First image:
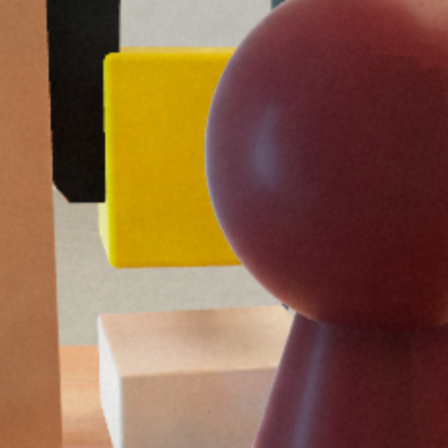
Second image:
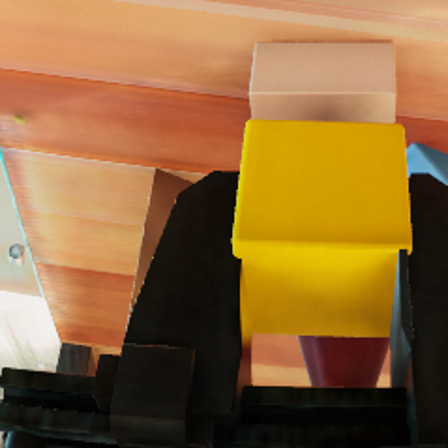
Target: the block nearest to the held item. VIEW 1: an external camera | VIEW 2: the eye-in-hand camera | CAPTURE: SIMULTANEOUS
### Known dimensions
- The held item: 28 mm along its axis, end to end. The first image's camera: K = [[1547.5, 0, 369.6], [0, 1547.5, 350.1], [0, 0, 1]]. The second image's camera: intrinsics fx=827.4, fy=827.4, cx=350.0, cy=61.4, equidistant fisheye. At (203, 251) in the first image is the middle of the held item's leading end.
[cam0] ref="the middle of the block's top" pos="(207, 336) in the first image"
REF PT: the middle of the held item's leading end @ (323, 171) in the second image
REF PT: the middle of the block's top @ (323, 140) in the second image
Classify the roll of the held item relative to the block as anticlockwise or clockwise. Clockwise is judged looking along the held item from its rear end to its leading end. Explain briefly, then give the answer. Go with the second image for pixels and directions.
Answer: Across its leading end, its midline runs from (249, 168) to (398, 172)
Matched to the block, that would run from (249, 170) to (398, 170)
So it's rolled about 3° clockwise
Final answer: clockwise
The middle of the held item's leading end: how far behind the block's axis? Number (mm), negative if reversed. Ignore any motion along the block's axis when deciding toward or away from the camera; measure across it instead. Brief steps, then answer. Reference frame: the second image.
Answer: The second image: leading end at (323, 171), block at (323, 140)
The first image: leading end at (203, 251), block at (207, 336)
Let g be the gap along the axis, d the offset away from the second image's camera, and s the offset to the right in the second image
s ≈ 0.2 mm
In the second image it looks 5.9 mm out along the axis: 0.79 g + 0.62 d = 5.9
In the first image it looks 12.3 mm out along the axis: 0.95 g - 0.3 d + 0.03 s = 12.3
Solving: g = 11.4 mm, d = -5.0 mm
Final answer: -5.0
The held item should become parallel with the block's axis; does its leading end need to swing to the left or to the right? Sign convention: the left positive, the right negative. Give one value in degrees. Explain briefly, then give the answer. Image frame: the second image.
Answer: Leading end at (323, 171)
20 mm back along its center line: (321, 256)
If it were straight, that would be at (320, 262)
The difference has a component of 0.9 px to the right
At about 5.73 px/mm, that's 0.9 / 5.73 = 0.2 mm
Its rear end leans asin(0.2 / 20) = 1° that way, so its leading end points to the left
Final answer: -1
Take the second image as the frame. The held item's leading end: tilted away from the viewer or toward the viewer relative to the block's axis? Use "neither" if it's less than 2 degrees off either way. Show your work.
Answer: If it were straight, the held item would be seen about 54° from end-on
It's seen about 49° from end-on
Its rear end leans 54 - 49 = 5° toward the viewer, so its leading end points away from the viewer
Final answer: away
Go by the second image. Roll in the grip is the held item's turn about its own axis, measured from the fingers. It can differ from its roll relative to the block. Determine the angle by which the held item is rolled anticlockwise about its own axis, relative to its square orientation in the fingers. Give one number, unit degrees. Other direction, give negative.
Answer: -2
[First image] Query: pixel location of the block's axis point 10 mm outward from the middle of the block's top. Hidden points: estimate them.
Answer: (206, 269)
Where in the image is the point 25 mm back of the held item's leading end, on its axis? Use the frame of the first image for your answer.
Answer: (202, 73)
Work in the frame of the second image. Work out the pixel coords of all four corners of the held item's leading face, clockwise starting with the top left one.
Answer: (246, 115), (404, 120), (391, 218), (252, 214)
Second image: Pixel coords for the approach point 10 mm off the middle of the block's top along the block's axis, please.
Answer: (322, 180)
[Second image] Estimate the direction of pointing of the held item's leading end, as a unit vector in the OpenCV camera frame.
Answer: [0.00, -0.66, 0.75]
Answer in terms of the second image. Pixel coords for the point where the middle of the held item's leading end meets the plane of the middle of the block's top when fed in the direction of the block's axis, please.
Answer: (325, 124)
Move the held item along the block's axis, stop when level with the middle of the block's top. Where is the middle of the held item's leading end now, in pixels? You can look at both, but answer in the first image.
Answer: (204, 326)
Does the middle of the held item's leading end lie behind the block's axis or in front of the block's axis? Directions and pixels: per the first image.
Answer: behind
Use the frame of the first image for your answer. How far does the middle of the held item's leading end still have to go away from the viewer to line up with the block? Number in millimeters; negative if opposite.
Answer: -4.9
